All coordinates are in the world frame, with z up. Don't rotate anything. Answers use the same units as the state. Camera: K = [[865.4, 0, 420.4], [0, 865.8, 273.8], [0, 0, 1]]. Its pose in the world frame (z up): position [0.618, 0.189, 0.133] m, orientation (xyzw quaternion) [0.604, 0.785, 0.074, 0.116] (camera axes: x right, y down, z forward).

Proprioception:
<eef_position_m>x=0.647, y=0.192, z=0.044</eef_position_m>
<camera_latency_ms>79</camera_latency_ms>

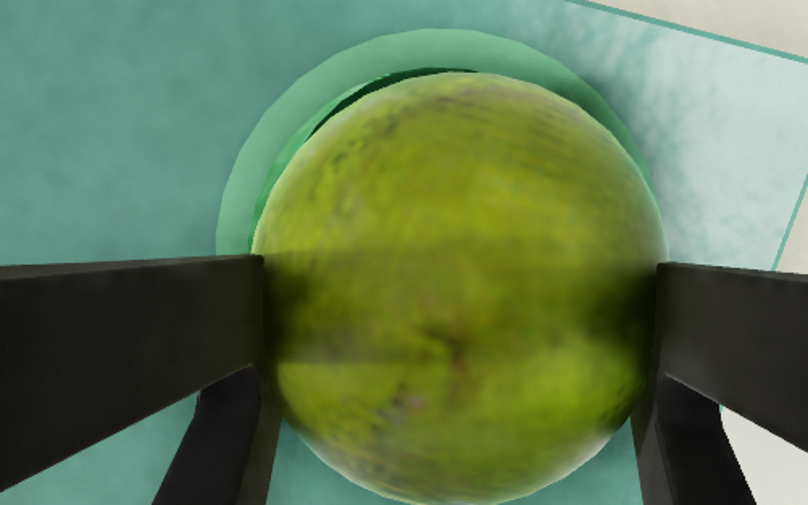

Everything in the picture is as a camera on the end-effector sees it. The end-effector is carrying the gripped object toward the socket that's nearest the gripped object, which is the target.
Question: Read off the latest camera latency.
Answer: 79 ms

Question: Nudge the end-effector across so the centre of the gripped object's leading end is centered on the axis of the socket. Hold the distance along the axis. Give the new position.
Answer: x=0.648, y=0.189, z=0.044
